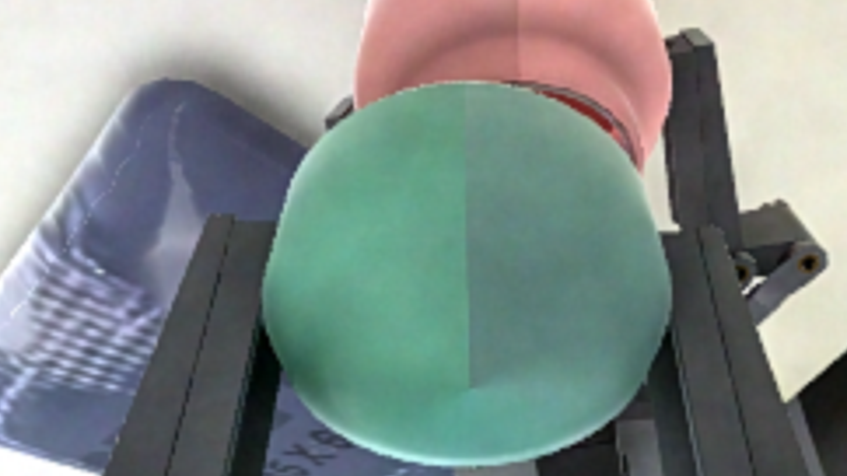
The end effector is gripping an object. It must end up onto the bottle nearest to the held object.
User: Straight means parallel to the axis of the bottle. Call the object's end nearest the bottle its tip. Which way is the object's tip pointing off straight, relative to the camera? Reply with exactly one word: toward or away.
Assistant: away

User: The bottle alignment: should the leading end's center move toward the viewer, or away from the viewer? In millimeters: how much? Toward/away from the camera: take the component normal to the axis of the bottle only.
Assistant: 0 mm

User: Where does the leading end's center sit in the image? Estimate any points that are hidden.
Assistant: (469, 238)

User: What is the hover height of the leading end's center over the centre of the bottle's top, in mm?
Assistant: 18 mm

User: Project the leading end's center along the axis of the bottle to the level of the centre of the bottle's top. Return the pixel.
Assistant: (470, 177)

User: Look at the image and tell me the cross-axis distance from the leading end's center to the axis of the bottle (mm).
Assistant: 10 mm

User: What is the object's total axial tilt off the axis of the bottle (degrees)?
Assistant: 12°
